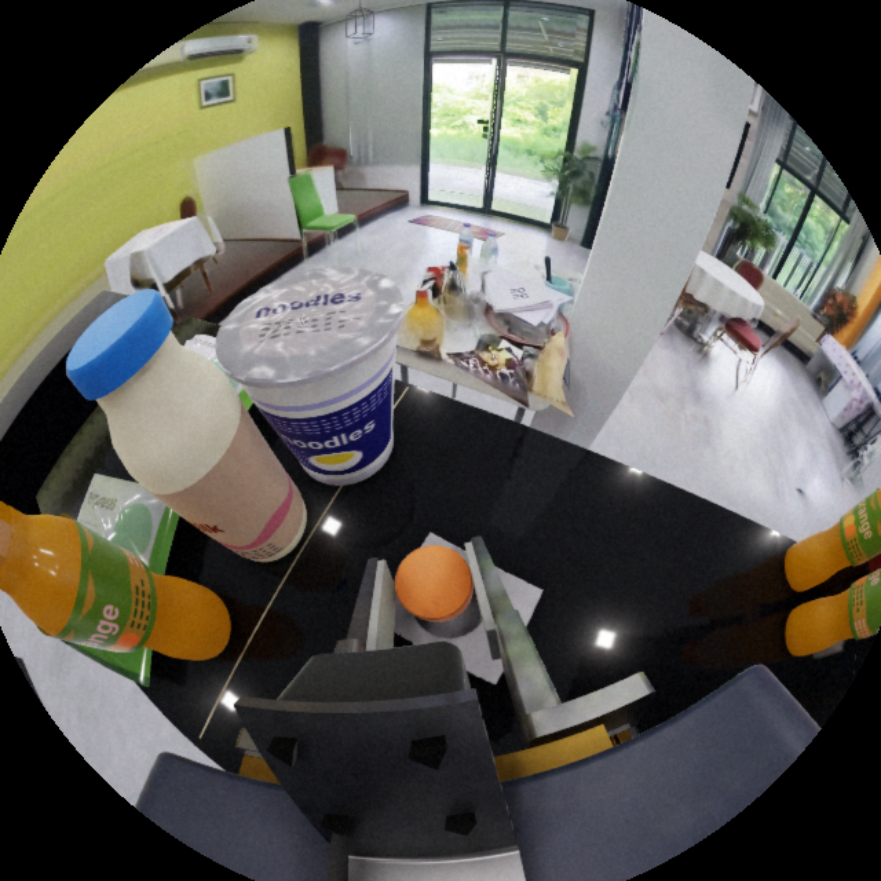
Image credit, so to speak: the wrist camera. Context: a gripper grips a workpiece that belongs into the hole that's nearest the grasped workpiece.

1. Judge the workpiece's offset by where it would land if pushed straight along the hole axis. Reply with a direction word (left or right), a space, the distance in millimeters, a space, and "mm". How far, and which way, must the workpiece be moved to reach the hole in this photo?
right 5.7 mm

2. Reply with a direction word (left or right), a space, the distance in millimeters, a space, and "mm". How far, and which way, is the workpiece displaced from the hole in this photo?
left 5.7 mm

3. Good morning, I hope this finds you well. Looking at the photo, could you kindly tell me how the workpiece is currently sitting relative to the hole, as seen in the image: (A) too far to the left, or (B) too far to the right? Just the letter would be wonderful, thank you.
A

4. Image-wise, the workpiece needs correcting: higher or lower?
Lower

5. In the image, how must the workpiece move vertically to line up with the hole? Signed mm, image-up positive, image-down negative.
-5.5 mm

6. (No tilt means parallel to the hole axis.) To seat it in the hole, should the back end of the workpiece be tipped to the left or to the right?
right
